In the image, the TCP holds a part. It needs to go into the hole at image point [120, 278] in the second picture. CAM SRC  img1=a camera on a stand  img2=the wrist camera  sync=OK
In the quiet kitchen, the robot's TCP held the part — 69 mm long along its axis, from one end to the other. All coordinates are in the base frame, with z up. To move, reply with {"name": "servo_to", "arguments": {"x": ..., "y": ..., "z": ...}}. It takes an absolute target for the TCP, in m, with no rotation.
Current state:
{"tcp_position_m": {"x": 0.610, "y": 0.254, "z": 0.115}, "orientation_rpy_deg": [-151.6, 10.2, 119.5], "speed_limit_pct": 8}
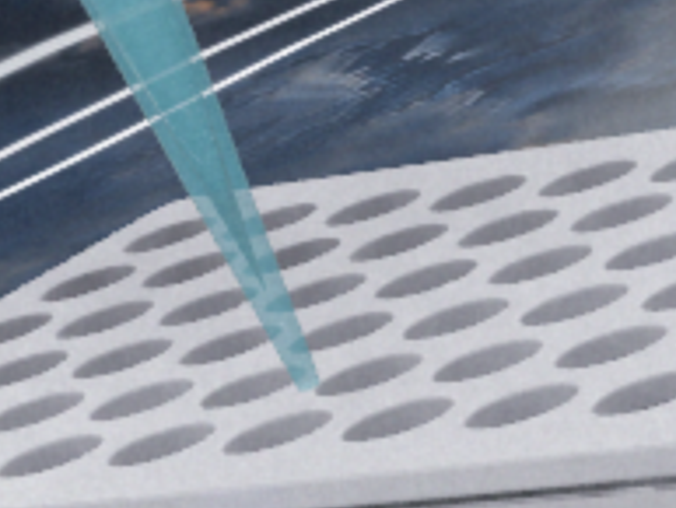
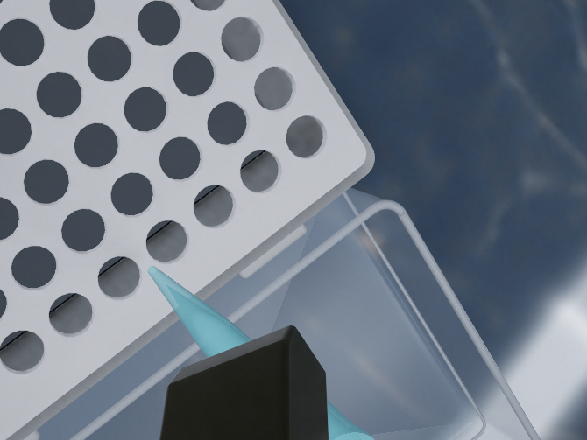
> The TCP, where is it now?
{"x": 0.610, "y": 0.254, "z": 0.115}
